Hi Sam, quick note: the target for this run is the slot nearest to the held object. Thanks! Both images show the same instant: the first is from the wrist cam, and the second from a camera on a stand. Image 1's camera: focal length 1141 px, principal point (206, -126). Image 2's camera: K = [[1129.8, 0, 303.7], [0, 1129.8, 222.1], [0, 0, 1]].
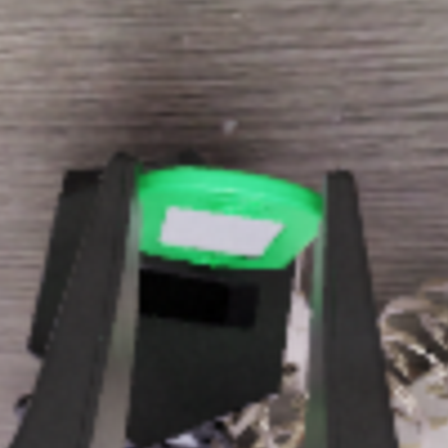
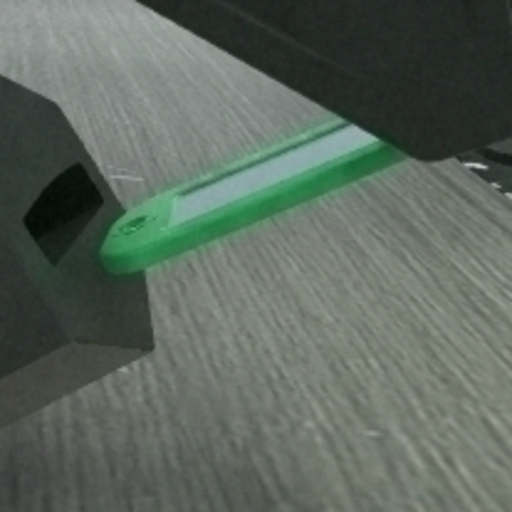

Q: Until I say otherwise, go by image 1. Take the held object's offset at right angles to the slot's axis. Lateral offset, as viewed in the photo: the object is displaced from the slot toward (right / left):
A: Right

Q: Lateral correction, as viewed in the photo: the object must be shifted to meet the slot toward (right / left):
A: Left

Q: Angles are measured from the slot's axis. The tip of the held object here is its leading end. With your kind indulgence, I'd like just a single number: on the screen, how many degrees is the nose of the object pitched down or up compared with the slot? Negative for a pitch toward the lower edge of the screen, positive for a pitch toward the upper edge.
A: -7°

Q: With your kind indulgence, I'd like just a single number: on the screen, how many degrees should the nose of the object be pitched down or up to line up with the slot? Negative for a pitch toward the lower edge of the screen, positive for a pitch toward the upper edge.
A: +7°

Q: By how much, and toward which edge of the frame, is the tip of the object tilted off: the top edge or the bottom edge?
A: 7° toward the bottom edge

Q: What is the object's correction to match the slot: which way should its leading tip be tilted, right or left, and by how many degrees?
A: Left, 3 degrees

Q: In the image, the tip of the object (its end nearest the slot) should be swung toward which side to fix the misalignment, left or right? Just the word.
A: left

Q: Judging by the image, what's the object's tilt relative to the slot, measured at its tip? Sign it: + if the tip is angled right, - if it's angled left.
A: 3°

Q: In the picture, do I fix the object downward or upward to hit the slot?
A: Fix it downward in the picture.

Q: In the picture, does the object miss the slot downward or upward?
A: It misses upward in the picture.
